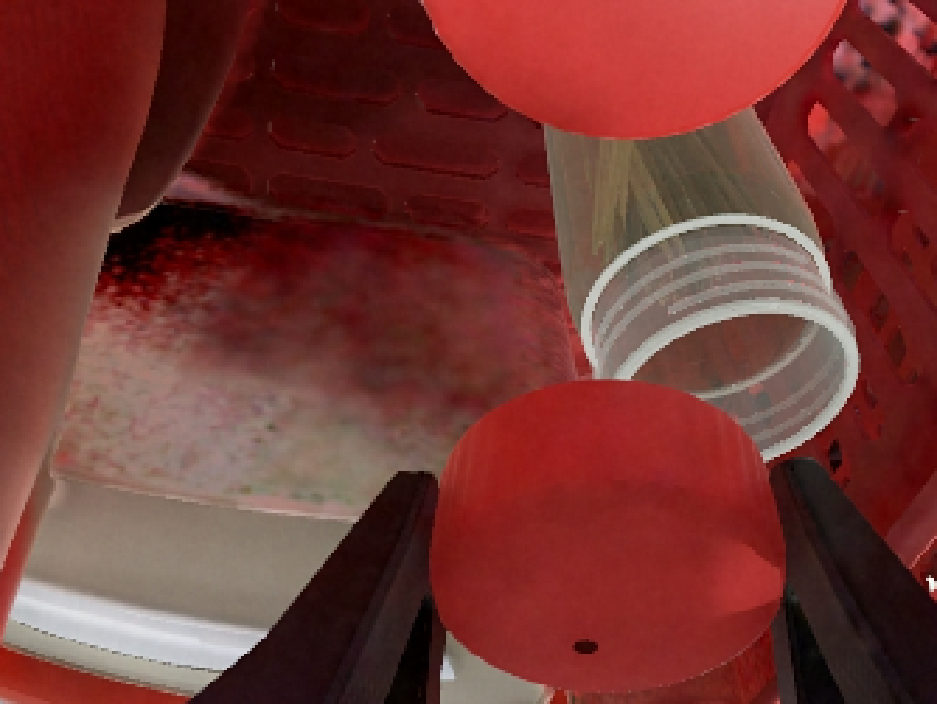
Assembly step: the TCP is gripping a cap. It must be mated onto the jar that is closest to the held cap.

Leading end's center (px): (605, 507)
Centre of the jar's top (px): (736, 399)
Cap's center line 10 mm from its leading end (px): (607, 564)
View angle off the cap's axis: 44.9°
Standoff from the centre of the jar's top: 7.9 mm
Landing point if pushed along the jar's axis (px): (597, 460)
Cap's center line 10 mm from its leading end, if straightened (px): (616, 573)
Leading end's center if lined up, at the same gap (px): (752, 446)

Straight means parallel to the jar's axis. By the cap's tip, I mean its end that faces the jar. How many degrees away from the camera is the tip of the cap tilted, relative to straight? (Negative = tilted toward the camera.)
13.6°

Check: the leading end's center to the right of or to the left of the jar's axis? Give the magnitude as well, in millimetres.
19.8 mm left

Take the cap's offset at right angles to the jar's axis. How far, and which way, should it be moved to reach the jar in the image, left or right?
19.8 mm right

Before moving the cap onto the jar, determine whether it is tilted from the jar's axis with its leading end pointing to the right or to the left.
Right

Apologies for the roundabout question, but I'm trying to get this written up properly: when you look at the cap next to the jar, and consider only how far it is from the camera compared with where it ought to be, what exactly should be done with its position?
Move it closer to the camera

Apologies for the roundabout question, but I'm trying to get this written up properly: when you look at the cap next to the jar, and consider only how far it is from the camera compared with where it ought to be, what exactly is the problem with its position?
It's too far from the camera
